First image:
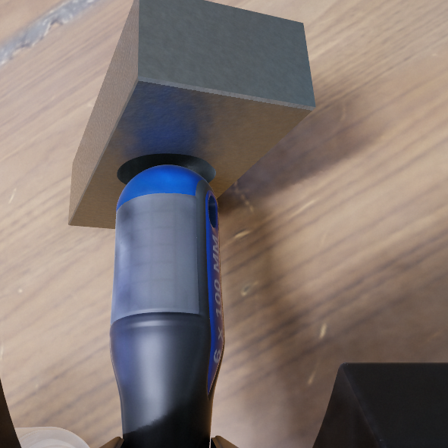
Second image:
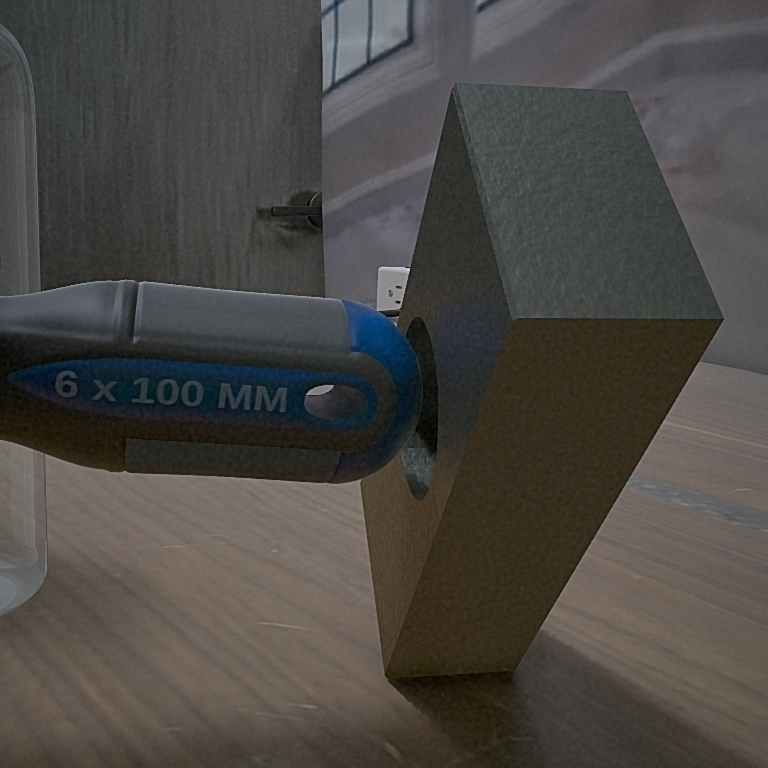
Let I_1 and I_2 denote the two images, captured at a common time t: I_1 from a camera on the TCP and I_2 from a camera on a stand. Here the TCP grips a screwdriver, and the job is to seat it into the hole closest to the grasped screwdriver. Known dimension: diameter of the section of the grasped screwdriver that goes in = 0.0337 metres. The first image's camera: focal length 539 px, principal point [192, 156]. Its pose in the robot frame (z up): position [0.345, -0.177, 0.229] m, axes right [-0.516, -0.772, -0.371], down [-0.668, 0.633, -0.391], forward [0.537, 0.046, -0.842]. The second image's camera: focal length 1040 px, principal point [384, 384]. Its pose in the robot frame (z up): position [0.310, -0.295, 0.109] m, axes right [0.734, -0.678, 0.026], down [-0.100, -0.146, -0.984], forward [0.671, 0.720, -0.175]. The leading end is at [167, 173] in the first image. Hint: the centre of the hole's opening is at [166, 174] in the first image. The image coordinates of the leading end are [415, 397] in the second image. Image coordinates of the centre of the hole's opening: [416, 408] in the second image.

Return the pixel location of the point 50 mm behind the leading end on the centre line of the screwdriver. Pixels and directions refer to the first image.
[167, 319]
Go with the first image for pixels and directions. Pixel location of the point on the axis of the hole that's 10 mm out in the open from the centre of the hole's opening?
[166, 201]
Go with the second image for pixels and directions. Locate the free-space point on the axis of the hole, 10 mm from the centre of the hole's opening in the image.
[364, 409]
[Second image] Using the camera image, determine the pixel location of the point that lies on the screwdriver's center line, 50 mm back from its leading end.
[144, 378]
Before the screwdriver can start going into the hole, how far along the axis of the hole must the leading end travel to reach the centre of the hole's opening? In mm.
1 mm
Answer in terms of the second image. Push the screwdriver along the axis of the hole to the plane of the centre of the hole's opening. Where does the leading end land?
[418, 397]
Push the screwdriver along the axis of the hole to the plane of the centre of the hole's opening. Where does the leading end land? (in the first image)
[167, 171]
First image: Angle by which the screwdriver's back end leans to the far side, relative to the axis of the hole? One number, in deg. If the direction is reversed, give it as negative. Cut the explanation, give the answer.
-5
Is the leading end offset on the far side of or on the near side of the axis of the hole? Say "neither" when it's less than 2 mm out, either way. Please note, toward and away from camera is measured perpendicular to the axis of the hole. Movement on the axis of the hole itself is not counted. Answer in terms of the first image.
Near side
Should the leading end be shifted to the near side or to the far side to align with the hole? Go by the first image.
Far side
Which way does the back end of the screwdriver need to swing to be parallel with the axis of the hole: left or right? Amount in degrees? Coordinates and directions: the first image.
0°
